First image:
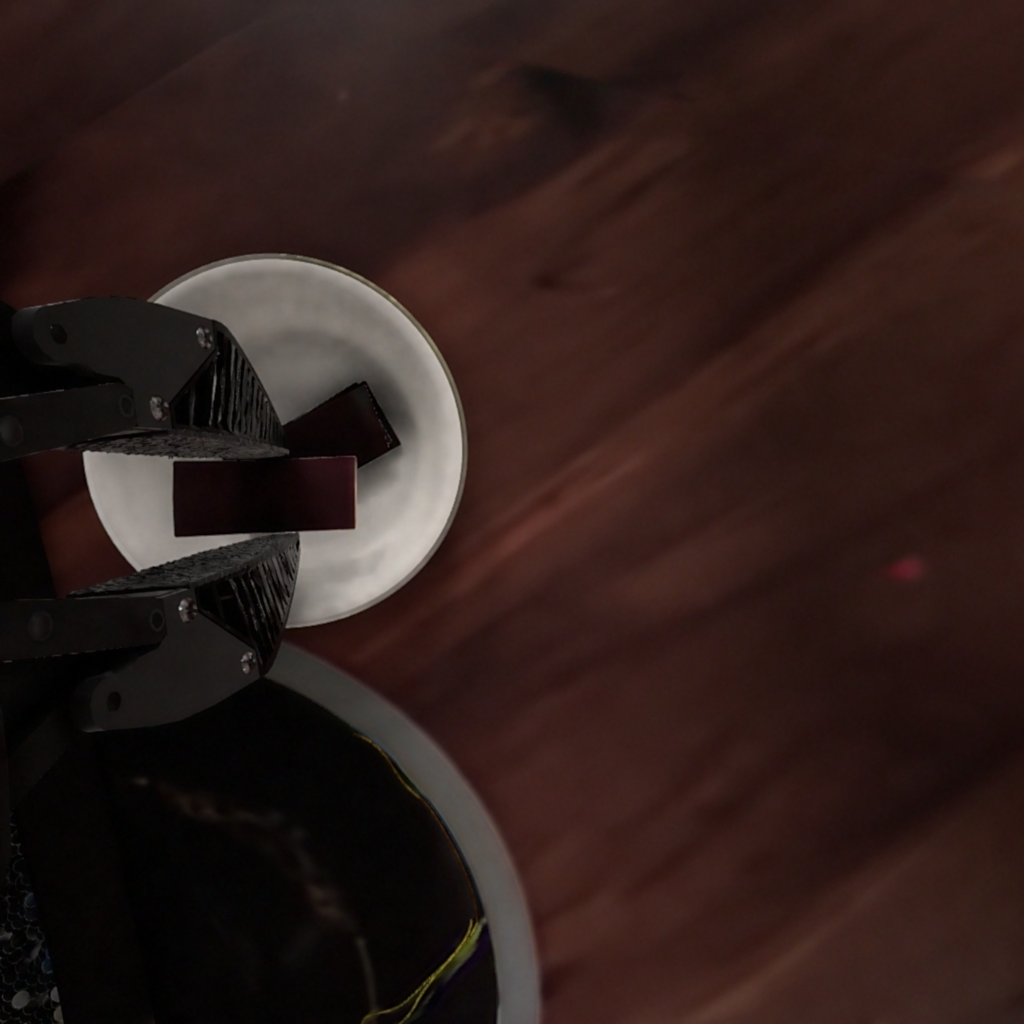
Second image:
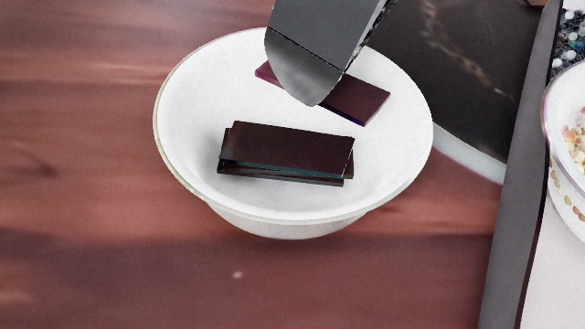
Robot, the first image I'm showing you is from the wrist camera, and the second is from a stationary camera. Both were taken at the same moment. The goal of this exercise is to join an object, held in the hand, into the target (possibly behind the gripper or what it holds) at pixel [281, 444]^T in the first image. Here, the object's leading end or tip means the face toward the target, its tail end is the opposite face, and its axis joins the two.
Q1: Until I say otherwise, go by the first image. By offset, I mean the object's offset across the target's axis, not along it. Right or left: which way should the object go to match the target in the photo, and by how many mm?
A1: Right, 4 mm

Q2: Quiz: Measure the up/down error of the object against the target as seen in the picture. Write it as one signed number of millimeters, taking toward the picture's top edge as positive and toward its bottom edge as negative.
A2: -15 mm

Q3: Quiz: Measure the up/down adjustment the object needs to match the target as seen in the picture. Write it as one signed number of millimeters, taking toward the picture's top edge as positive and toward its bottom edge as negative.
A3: +15 mm

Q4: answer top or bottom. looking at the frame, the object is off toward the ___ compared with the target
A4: bottom
